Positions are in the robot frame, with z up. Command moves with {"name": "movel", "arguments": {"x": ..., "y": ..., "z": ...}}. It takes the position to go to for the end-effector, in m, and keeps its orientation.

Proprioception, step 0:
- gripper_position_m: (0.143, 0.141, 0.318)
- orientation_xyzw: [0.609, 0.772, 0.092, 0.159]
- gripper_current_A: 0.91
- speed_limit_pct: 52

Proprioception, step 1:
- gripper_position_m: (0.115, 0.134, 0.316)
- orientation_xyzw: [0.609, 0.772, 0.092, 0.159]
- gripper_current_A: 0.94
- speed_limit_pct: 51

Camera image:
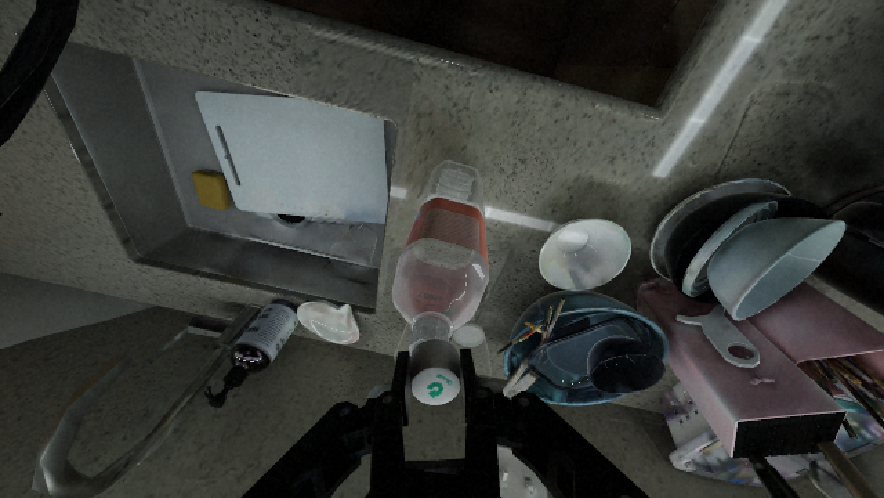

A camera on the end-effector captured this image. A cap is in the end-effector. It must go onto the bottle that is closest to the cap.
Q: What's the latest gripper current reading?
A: 0.94 A
